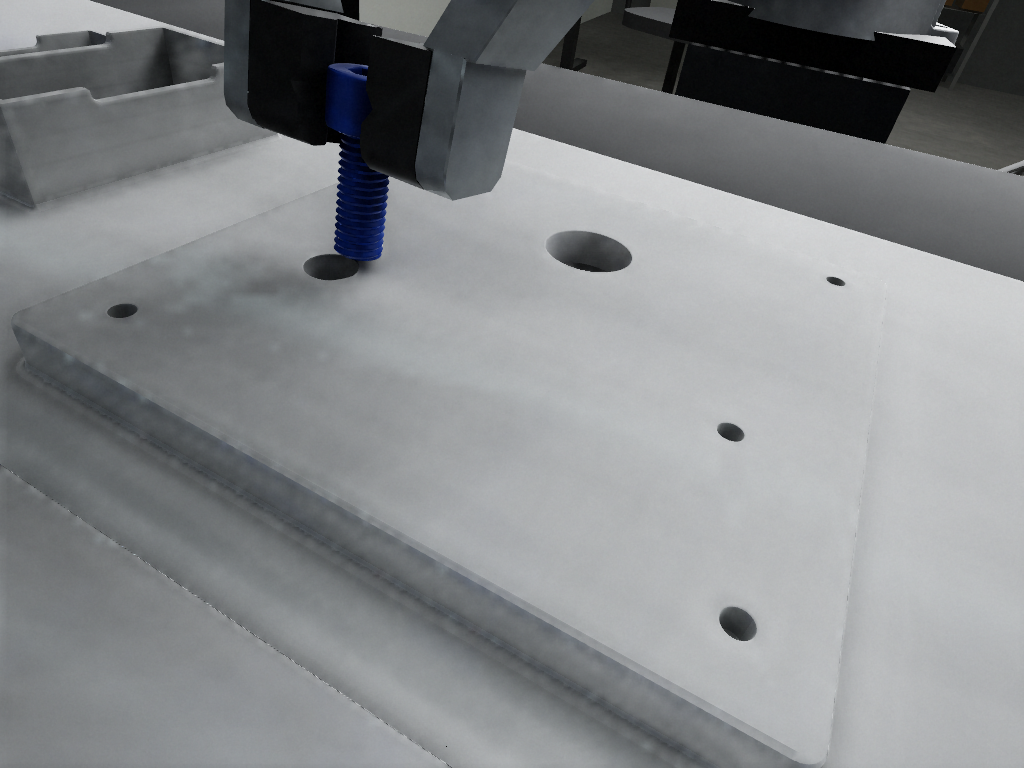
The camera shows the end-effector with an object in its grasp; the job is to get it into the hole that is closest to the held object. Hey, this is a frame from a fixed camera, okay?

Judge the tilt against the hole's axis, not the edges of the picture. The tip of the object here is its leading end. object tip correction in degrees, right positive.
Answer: 5
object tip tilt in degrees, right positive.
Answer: -5
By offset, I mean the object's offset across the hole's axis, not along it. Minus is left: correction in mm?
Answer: -5 mm
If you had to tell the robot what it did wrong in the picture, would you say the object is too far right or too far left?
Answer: I'd say it's too far right.
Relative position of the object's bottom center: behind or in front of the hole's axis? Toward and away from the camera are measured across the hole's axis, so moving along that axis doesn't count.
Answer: Behind
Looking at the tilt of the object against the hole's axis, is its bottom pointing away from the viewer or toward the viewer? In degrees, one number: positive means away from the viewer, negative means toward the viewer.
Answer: -4
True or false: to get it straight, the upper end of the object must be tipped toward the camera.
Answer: True
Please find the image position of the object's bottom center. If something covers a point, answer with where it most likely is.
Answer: [358, 251]
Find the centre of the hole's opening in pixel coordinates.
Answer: [331, 266]
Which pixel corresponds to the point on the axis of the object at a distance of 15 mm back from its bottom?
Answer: [364, 163]
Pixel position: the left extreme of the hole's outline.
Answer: [303, 266]
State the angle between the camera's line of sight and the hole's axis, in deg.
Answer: 61
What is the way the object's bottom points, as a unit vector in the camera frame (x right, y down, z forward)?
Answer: [-0.20, 0.82, 0.54]
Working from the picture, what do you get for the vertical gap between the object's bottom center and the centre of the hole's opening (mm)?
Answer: 2
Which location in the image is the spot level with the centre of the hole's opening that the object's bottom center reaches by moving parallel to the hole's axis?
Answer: [358, 263]
